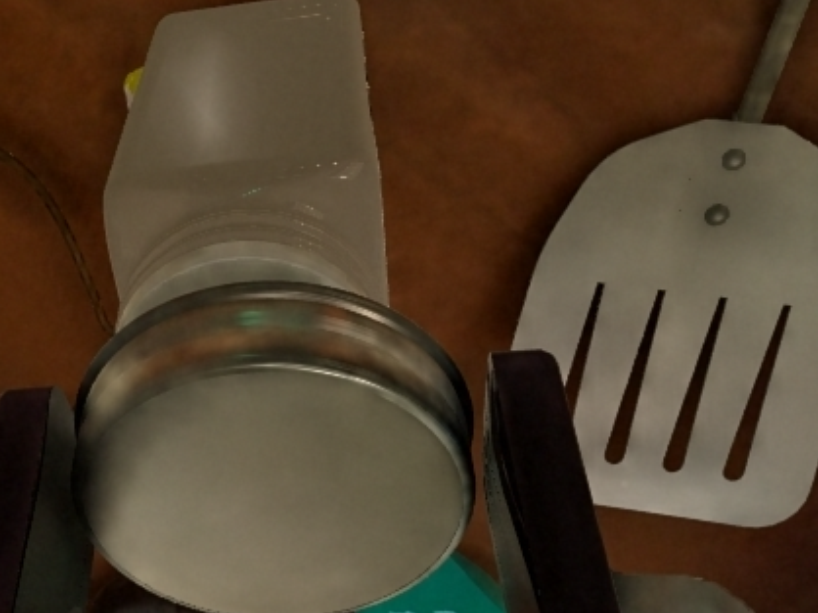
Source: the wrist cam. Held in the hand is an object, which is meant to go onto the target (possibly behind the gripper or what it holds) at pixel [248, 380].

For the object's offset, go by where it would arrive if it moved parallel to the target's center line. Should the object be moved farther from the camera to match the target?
Yes

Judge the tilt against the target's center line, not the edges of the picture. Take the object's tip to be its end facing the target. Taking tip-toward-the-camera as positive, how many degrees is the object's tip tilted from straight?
7.8 degrees

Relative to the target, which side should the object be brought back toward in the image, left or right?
Left

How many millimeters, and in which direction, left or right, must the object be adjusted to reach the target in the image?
3.1 mm, left

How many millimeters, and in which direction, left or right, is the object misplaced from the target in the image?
3.1 mm, right
